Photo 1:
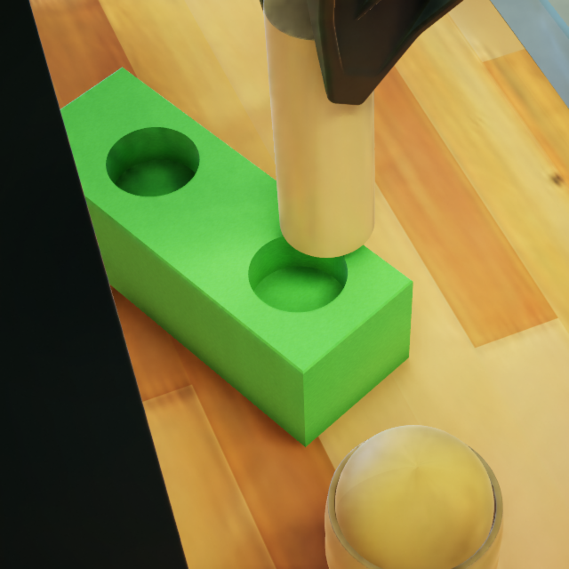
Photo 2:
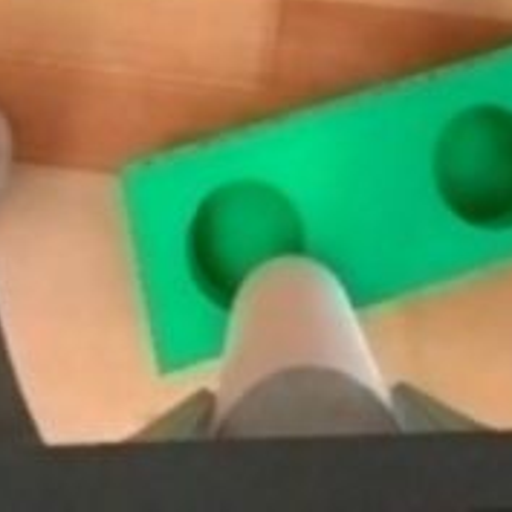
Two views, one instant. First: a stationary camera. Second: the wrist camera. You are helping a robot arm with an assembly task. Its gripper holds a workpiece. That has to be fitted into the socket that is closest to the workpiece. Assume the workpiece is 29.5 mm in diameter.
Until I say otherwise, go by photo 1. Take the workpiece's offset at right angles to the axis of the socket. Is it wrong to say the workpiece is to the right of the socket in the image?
No
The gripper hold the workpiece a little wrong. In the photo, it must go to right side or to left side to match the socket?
Left side
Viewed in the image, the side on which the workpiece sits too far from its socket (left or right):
Right
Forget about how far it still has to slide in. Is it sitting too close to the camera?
No
